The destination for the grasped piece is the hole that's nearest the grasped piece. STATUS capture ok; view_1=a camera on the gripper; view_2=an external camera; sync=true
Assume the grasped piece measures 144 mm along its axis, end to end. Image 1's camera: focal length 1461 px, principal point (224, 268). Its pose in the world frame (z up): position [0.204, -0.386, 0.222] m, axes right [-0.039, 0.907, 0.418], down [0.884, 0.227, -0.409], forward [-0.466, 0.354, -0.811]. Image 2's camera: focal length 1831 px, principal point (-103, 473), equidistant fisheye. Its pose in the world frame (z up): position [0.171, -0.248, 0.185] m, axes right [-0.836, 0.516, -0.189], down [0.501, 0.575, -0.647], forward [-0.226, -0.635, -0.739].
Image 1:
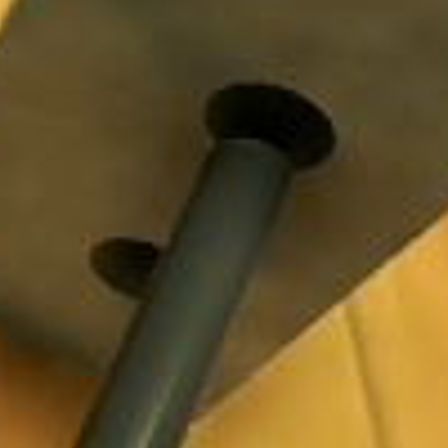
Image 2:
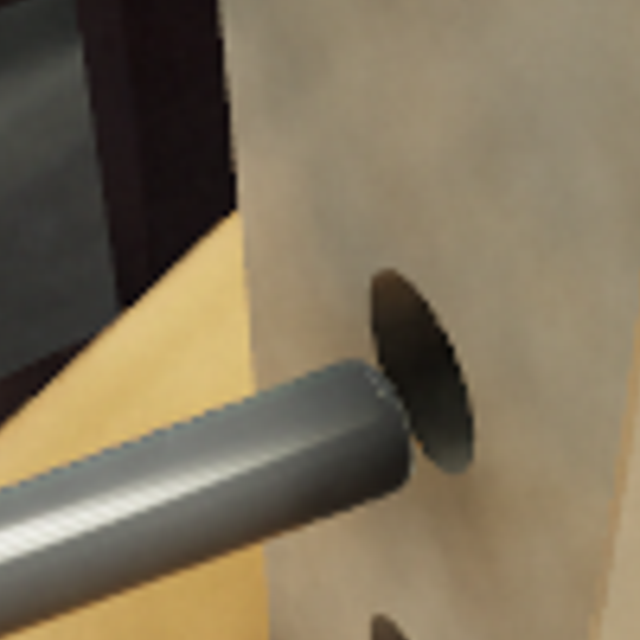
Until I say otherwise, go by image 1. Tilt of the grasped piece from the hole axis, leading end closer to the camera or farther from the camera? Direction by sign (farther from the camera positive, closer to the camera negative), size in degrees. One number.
-3
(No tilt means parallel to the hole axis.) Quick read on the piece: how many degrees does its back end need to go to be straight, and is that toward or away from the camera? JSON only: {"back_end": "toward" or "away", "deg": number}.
{"back_end": "toward", "deg": 3}
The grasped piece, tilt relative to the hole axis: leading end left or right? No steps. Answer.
right
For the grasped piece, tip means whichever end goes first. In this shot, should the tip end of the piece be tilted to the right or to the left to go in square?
It should be tilted to the left.
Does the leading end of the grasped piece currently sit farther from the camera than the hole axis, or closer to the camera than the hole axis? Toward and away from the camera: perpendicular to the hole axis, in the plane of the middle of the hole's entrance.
farther
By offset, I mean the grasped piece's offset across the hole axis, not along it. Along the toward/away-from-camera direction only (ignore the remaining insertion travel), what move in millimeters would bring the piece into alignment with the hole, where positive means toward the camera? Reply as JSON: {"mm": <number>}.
{"mm": 3.3}
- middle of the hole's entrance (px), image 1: (269, 128)
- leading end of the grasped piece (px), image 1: (256, 157)
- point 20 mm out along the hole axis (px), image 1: (228, 254)
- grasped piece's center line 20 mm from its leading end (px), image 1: (201, 283)
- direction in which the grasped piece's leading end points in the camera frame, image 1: [0.34, -0.80, 0.49]
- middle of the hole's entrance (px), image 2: (420, 373)
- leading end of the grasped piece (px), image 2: (394, 416)
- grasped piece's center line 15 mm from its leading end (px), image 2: (218, 483)
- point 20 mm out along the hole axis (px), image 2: (186, 462)
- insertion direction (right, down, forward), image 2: [0.94, -0.35, 0.06]
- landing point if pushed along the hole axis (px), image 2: (422, 406)
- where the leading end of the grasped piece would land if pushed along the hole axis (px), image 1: (261, 142)
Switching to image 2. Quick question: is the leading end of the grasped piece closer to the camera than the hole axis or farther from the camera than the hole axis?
farther
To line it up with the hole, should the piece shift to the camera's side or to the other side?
the camera's side
